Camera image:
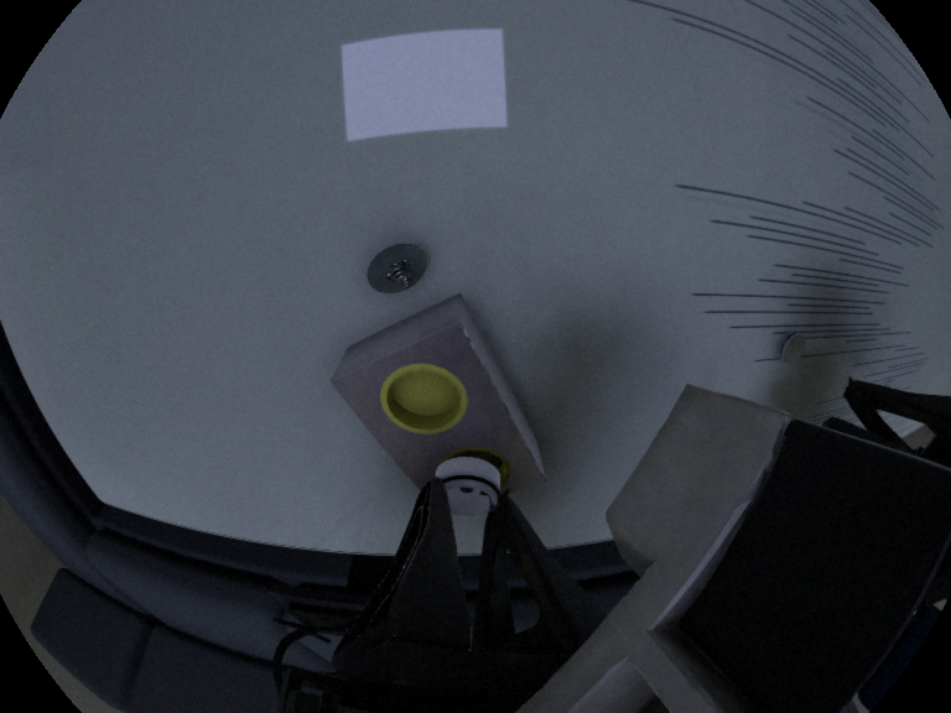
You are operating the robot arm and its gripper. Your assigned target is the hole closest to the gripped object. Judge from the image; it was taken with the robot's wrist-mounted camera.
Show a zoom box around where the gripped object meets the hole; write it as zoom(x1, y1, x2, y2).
zoom(400, 390, 550, 540)
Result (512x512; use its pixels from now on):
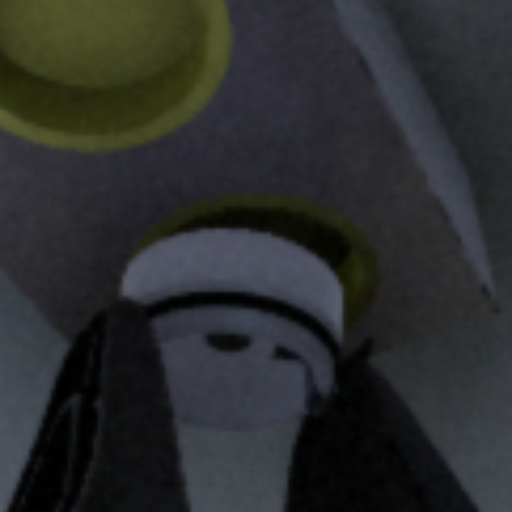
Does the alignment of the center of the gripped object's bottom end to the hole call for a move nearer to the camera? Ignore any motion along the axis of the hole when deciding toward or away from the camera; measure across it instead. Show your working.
Leading end at (231,292), hole at (252,283)
Gap along the axis ≈ 5.0 mm
Pushed straight in, it lands at (231,263)
Its miss has a component of 20.8 px nearer to the camera
Scale that way ≈ 5.22 px/mm
Offset = 20.8 / 5.22 = 4.0 mm
=> No
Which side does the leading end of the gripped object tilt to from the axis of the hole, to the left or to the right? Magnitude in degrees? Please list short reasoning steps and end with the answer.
Leading end at (231,292)
10 mm back along its center line: (227,360)
If it were straight, that would be at (233,354)
The difference has a component of 6.4 px to the left
At about 8.48 px/mm, that's 6.4 / 8.48 = 0.8 mm
Its back end leans asin(0.8 / 10) = 5° that way, so its leading end points to the right
=> 5° right
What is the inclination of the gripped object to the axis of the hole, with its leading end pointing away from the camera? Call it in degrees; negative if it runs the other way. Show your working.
Leading end at (231,292)
10 mm back along its center line: (227,360)
If it were straight, that would be at (233,354)
The difference has a component of 5.9 px further from the camera
At about 5.17 px/mm, that's 5.9 / 5.17 = 1.1 mm
Its back end leans asin(1.1 / 10) = 6° that way, so its leading end points nearer to the camera
=> -6
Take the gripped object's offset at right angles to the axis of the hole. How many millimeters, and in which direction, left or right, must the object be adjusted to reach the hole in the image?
2.7 mm, right
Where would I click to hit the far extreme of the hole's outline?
(254,350)
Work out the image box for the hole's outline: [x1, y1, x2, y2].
[143, 206, 361, 350]
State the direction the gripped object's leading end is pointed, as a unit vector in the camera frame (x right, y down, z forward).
[0.04, -0.59, 0.80]
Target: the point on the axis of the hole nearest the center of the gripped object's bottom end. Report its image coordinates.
(254,312)
